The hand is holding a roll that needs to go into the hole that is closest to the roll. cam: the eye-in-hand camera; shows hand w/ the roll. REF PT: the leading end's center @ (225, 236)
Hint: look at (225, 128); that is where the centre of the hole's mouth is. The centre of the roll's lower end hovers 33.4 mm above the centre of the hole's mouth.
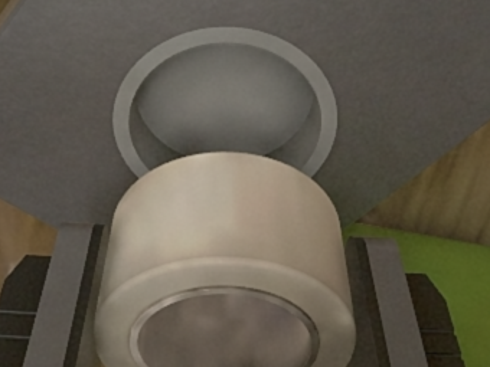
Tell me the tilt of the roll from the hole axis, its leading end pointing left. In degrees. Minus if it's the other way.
-1
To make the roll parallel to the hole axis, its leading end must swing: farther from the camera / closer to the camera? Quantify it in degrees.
farther, 3°
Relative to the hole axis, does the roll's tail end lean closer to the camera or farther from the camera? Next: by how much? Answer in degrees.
farther, 3°
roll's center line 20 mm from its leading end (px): (224, 331)
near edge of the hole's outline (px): (223, 42)
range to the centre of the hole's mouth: 14.8 cm
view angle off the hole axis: 36°
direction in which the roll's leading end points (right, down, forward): [0.01, -0.67, 0.74]
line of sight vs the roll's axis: 47°
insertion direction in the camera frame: [-0.01, -0.64, 0.77]
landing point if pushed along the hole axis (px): (224, 125)
